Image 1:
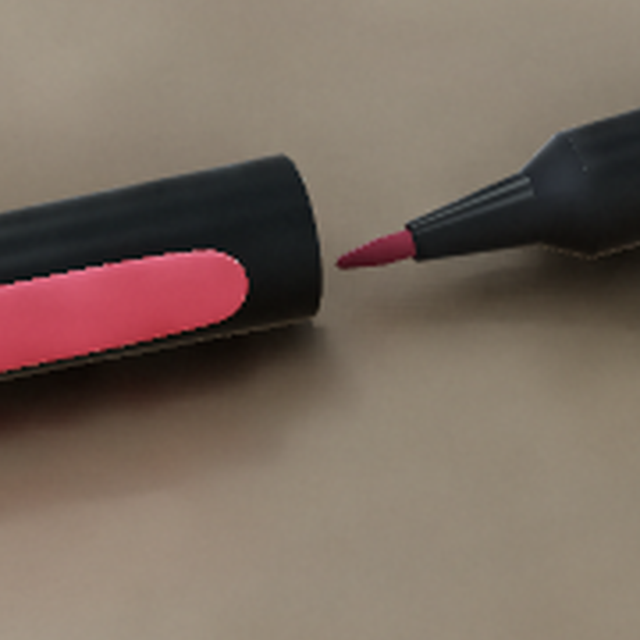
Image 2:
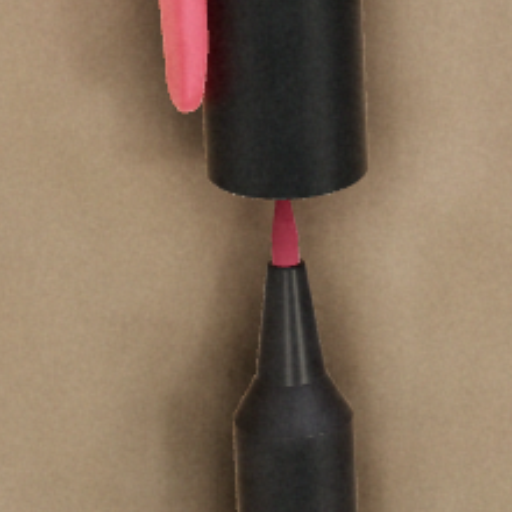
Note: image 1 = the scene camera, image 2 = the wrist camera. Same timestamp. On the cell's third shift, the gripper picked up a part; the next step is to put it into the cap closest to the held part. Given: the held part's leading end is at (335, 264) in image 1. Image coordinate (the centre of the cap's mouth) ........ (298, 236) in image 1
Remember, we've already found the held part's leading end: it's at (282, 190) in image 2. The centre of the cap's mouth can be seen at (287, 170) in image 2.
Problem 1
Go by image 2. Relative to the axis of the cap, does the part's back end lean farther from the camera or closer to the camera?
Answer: closer
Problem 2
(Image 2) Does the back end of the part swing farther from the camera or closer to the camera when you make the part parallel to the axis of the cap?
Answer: farther
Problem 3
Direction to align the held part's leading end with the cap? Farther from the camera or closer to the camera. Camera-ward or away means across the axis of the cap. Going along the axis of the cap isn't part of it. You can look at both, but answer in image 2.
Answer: closer
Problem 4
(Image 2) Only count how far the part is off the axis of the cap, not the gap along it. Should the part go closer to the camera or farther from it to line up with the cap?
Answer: Closer
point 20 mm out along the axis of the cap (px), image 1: (593, 176)
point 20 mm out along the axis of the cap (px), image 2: (299, 438)
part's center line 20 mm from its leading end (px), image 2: (295, 464)
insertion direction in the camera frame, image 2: [-0.05, -0.93, -0.37]
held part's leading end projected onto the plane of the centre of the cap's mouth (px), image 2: (280, 157)
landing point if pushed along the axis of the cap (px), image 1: (300, 272)
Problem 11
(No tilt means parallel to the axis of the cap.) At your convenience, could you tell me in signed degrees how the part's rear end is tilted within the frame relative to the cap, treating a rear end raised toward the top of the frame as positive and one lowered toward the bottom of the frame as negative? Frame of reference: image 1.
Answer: +5°
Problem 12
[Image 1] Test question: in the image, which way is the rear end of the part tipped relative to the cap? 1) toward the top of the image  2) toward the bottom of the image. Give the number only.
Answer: 1
